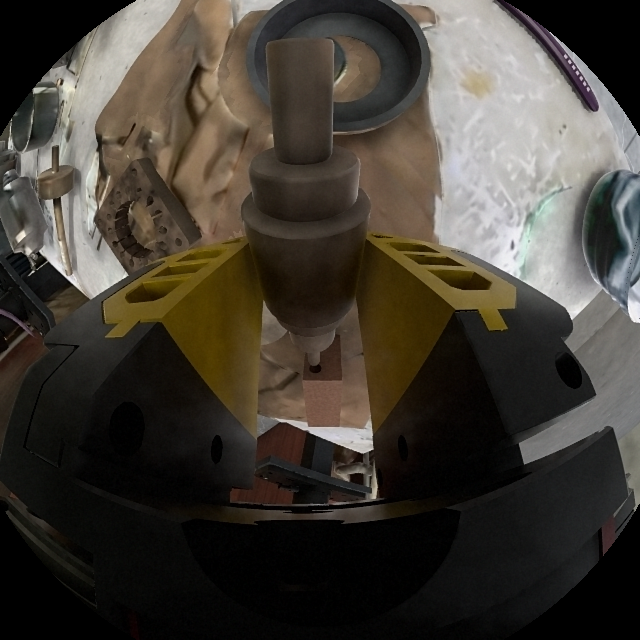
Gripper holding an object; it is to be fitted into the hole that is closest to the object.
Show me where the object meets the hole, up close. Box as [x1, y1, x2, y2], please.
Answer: [260, 300, 360, 400]
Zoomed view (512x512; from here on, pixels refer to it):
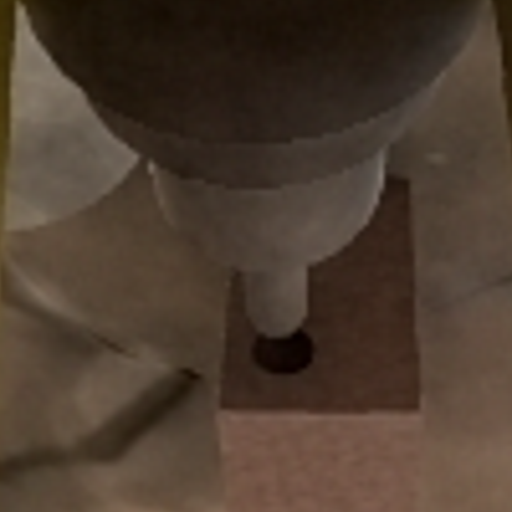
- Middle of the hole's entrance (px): (283, 350)
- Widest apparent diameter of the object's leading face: 59 px
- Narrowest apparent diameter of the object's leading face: 54 px
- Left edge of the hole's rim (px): (250, 352)
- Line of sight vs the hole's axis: 42 degrees
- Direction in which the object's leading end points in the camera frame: [0.00, 0.55, 0.84]
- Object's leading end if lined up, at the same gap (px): (281, 320)
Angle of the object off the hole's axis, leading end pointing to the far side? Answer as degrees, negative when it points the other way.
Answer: +20
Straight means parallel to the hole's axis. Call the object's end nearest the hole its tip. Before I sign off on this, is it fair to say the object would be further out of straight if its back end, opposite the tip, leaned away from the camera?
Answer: No
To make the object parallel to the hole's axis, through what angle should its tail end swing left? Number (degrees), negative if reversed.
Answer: 0
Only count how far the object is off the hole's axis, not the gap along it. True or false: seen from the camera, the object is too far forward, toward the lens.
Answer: False
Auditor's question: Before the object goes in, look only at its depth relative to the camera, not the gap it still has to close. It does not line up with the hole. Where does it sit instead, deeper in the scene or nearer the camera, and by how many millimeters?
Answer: Deeper in the scene, 2 mm
